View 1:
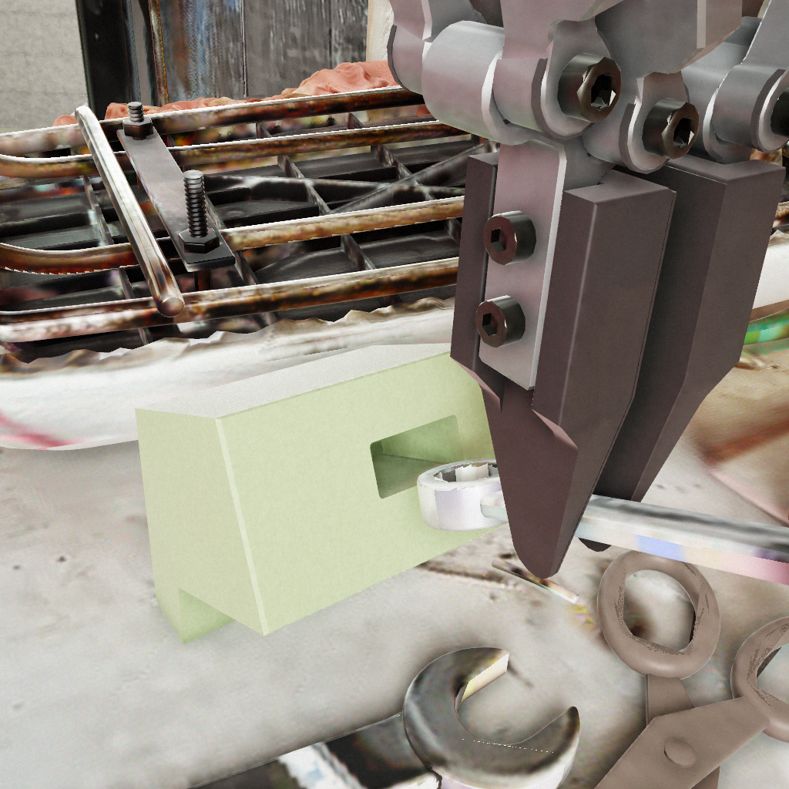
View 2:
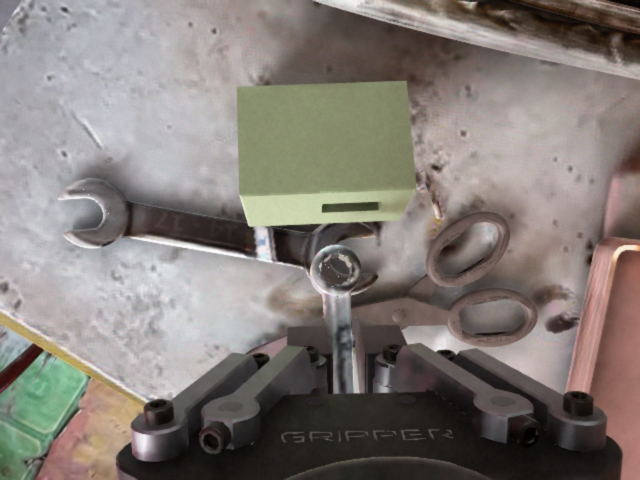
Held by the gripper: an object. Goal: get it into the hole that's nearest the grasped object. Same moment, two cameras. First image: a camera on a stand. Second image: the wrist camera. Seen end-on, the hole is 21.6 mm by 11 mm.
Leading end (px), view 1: (439, 486)
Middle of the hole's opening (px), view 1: (419, 455)
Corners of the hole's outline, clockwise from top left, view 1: (368, 443), (456, 413), (465, 466), (379, 500)
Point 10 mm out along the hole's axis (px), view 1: (452, 460)
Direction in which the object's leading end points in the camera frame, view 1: [-0.58, -0.03, 0.81]
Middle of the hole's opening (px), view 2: (351, 207)
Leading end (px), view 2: (334, 246)
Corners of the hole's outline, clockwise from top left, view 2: (322, 204), (382, 201), (379, 210), (321, 212)
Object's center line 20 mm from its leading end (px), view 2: (337, 301)
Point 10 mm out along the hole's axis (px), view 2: (353, 233)
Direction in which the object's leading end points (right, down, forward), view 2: [-0.05, -0.97, 0.24]
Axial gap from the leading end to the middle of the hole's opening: 13.9 mm
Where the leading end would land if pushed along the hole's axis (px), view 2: (332, 210)
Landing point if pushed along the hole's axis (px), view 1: (393, 478)

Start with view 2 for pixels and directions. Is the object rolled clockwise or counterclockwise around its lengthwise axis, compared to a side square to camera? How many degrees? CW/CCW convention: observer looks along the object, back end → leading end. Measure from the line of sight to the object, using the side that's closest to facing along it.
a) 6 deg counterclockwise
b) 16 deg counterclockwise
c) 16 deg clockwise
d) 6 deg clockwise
d

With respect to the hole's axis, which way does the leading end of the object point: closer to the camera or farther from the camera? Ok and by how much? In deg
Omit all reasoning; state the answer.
0 deg

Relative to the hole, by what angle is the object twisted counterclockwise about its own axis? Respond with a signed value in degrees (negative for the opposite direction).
-3

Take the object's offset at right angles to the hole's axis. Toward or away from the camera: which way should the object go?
Toward the camera

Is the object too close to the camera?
No.

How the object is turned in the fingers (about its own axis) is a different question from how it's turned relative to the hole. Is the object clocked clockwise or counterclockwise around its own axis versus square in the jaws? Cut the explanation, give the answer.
Clockwise

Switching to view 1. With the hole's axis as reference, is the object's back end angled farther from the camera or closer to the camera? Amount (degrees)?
0 deg

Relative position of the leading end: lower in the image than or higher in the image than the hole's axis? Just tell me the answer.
Lower

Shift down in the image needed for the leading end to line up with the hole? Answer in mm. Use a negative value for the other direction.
-5.1
